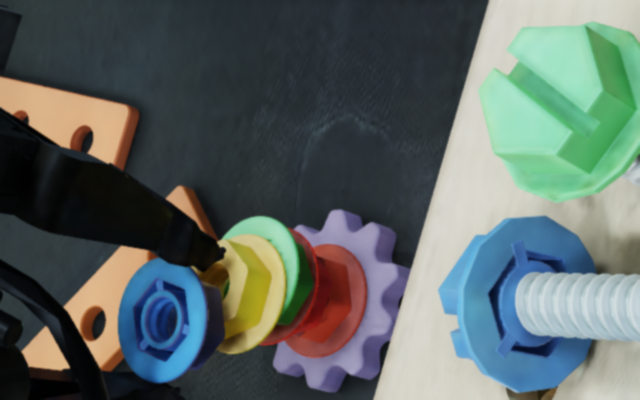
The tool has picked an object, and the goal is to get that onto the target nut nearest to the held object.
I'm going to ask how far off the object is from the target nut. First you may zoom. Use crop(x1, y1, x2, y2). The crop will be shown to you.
crop(50, 120, 330, 400)
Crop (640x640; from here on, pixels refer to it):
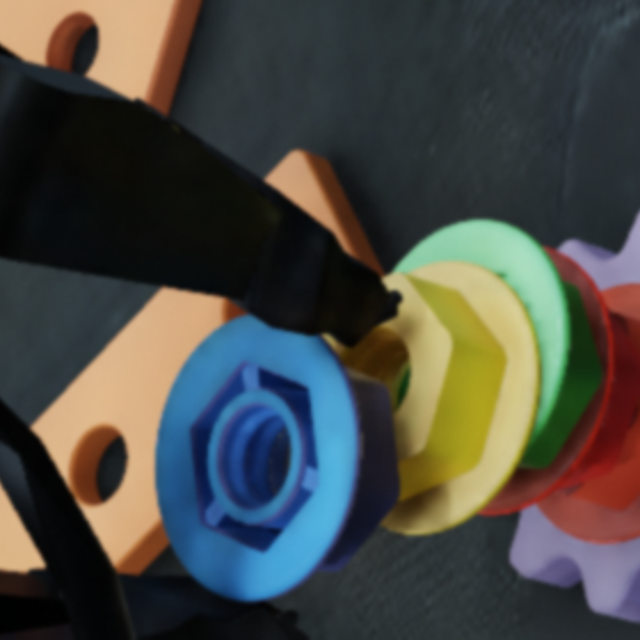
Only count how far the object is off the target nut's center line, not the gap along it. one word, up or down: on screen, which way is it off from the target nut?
down
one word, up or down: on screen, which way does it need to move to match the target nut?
up
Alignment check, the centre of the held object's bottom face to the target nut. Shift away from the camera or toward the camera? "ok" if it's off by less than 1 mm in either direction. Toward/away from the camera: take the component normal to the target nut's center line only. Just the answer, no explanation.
toward
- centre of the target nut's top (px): (370, 378)
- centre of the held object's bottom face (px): (325, 463)
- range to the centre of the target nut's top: 54.8 cm
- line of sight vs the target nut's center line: 45°
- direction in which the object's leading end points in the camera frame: [0.66, 0.12, 0.74]
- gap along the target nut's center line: 1.5 mm
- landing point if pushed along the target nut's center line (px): (334, 465)
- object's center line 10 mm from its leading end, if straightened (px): (268, 447)
